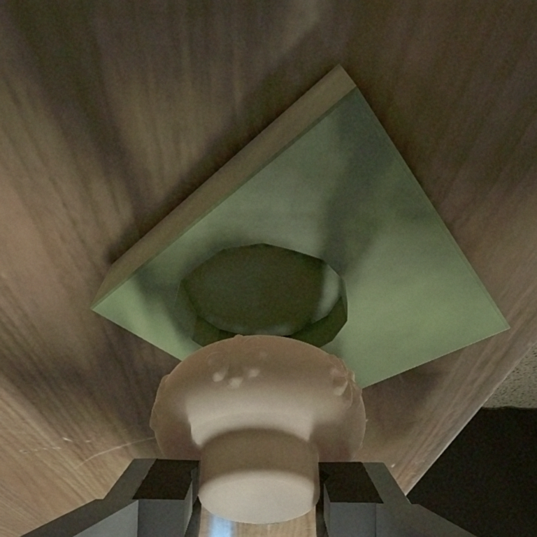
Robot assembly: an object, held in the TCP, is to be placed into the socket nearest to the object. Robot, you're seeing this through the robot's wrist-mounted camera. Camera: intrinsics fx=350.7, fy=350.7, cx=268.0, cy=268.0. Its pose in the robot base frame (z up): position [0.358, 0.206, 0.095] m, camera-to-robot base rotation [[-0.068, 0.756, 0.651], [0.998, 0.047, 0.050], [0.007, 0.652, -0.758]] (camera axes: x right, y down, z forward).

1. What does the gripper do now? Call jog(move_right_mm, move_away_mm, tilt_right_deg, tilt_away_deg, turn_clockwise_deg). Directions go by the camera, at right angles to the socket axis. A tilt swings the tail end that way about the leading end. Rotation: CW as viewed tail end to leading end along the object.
jog(0.3, -5.2, 0, 4, 0)

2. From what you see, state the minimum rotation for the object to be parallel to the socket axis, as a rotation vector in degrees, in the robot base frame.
[0, 4, 0]

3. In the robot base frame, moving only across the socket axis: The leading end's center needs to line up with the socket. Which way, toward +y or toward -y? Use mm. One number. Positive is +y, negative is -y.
0.1

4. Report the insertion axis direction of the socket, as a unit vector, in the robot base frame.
[0.00, 0.00, -1.00]
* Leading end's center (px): (260, 390)
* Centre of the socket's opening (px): (262, 313)
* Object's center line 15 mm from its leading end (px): (259, 445)
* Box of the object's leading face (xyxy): [174, 330, 346, 434]
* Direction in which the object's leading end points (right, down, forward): [-0.01, -0.59, 0.81]
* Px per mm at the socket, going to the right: 3.2
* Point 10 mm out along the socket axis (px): (262, 339)
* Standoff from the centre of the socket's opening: 23.1 mm
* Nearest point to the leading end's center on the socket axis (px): (262, 379)
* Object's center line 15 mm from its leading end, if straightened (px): (260, 447)
